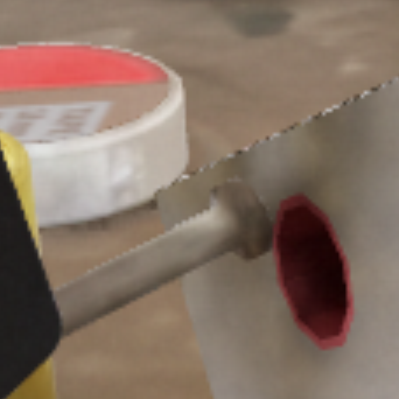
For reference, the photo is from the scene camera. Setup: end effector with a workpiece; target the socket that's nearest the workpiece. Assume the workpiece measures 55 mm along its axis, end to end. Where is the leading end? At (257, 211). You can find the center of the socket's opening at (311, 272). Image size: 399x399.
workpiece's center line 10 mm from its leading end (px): (157, 262)
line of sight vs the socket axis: 63°
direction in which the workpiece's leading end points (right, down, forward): [0.79, -0.48, 0.39]
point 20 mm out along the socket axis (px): (94, 333)
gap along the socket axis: 3.0 mm
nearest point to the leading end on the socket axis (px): (281, 281)
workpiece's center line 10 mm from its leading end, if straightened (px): (148, 239)
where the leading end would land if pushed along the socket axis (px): (288, 203)
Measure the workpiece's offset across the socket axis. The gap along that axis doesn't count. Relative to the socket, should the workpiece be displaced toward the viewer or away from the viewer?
Toward the viewer
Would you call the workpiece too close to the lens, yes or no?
No
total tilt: 11°
